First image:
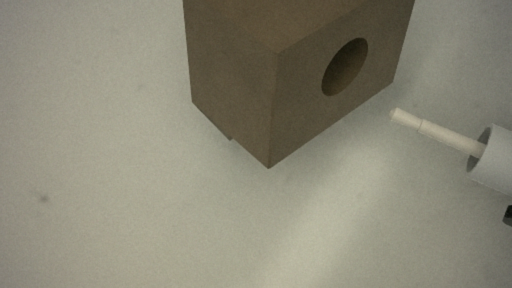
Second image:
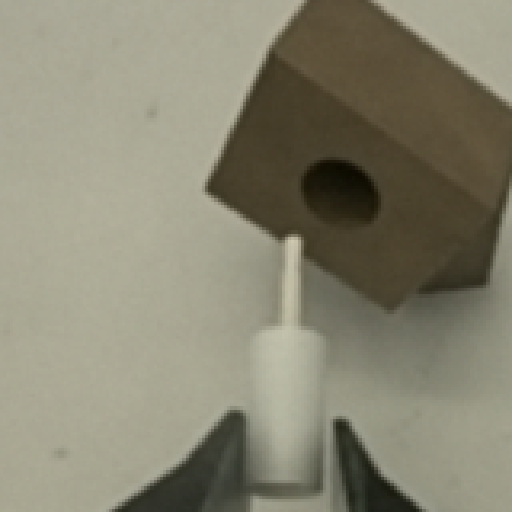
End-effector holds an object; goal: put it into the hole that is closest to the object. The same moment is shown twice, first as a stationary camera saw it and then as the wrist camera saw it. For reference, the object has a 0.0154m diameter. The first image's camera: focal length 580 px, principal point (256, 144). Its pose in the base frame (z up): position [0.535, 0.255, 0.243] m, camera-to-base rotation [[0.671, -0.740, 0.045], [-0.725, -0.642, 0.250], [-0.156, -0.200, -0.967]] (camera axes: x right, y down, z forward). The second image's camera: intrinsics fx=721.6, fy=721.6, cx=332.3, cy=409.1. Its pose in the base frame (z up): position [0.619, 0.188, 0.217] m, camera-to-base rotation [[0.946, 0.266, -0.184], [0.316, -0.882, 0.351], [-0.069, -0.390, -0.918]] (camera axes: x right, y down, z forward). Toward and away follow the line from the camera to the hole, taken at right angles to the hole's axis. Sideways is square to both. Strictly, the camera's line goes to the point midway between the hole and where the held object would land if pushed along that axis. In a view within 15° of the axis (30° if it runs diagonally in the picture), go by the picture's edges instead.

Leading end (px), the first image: (390, 112)
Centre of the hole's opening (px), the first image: (345, 67)
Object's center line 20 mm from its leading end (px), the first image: (460, 142)
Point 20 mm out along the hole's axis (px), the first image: (399, 104)
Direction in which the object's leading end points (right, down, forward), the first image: [-0.90, -0.41, 0.14]
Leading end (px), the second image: (293, 236)
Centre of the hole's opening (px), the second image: (340, 195)
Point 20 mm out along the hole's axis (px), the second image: (311, 250)
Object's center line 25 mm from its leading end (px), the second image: (289, 343)
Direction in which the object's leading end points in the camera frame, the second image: [0.01, -0.95, 0.31]
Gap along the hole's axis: 20.6 mm
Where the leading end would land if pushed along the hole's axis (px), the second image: (324, 181)
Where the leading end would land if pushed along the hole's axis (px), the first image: (334, 72)
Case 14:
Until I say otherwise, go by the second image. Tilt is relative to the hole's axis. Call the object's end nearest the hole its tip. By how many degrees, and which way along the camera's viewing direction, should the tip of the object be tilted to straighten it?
11° away from the camera
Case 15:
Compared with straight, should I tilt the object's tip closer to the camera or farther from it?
Farther from the camera.
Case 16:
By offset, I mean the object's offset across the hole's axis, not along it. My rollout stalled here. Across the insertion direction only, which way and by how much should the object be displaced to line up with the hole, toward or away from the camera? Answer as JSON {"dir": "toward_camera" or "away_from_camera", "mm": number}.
{"dir": "away_from_camera", "mm": 1.3}
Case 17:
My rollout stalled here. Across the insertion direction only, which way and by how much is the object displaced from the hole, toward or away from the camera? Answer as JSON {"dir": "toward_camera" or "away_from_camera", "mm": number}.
{"dir": "toward_camera", "mm": 1.3}
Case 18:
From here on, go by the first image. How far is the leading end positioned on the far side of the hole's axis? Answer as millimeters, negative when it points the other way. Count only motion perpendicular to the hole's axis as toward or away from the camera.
-4.0
